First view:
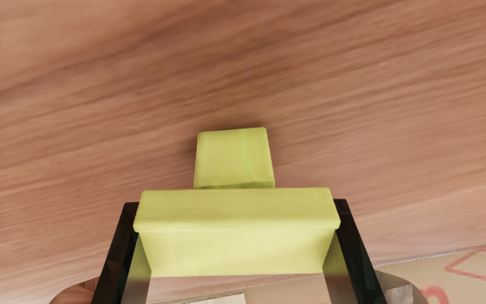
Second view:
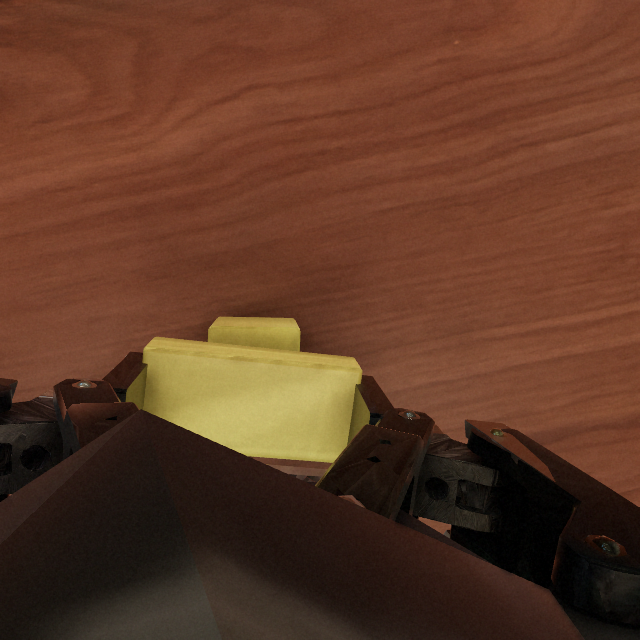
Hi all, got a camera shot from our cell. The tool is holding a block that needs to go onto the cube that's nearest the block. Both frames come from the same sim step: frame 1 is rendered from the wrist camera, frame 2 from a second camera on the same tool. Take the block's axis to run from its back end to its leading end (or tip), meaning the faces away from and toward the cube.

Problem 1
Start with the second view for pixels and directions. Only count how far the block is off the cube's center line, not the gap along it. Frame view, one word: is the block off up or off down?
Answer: down

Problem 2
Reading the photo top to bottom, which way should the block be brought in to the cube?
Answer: Toward the top

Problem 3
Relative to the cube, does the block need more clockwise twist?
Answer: No.

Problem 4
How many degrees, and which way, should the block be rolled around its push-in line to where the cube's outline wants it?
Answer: 5.3° counterclockwise.

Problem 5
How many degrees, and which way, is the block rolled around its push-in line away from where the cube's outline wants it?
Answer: 5.3° clockwise.

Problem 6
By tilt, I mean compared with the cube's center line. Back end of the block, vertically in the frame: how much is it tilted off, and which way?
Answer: 3.9°, down

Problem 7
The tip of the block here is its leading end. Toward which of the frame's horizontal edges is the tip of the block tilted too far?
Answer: Toward the top edge

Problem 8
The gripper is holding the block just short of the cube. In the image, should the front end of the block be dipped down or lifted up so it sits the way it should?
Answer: down
